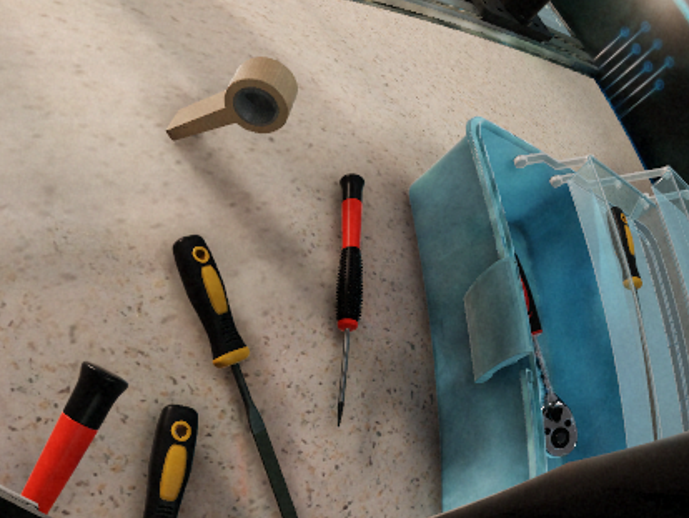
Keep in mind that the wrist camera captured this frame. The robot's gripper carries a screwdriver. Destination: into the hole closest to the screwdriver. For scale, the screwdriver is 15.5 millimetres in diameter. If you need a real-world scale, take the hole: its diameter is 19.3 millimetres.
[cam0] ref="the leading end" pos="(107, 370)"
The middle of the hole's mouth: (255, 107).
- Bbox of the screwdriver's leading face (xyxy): [84, 358, 130, 382]
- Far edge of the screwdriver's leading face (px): (108, 369)
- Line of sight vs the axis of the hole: 40°
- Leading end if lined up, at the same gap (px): (112, 386)
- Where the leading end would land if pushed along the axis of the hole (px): (257, 86)

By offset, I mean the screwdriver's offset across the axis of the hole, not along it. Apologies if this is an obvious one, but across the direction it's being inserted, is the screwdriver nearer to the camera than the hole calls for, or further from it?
nearer

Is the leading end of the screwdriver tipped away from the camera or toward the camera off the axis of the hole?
Toward

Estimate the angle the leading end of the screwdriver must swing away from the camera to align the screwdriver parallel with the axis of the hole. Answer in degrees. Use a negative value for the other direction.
+23
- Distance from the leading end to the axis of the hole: 12 mm
